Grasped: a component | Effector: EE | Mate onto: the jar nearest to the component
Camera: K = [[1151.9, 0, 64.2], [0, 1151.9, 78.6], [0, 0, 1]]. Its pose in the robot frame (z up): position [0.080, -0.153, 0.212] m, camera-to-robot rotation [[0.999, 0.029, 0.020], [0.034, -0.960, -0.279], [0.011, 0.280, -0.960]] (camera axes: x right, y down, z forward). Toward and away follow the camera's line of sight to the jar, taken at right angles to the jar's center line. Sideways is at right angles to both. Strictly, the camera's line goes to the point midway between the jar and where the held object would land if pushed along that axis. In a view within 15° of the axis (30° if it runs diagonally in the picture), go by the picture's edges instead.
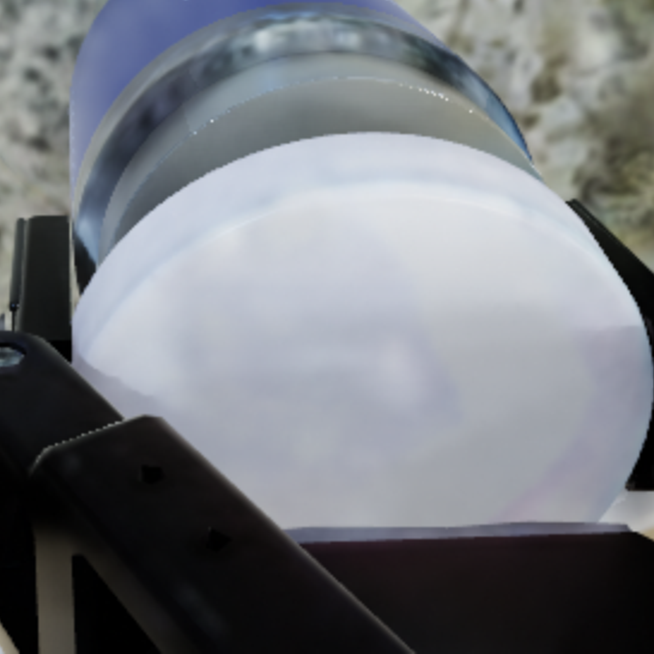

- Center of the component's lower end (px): (335, 374)
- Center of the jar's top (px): (332, 299)
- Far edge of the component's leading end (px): (426, 555)
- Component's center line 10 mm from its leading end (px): (355, 433)
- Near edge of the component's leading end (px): (226, 156)
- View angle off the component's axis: 41°
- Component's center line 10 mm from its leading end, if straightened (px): (356, 422)
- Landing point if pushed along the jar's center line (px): (320, 340)
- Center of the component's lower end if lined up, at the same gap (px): (348, 331)
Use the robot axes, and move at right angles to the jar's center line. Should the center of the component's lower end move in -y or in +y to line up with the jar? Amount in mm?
6 mm +y
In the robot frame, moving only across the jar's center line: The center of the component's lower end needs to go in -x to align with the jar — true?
No
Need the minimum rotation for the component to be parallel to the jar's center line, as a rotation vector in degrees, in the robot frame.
[-9, 0, 0]
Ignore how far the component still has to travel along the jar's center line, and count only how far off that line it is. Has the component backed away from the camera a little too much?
Yes
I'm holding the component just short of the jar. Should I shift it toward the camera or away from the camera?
I should shift it toward the camera.
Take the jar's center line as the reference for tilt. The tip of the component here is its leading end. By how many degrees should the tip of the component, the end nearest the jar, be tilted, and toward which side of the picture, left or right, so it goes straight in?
4° to the left
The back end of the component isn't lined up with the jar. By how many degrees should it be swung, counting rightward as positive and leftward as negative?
+4°
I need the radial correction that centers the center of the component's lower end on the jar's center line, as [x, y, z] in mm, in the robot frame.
[1.0, 5.8, 0.0]
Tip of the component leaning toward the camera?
Yes
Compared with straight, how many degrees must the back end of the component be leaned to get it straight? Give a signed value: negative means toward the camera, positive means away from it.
-8°
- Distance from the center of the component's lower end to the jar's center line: 6 mm
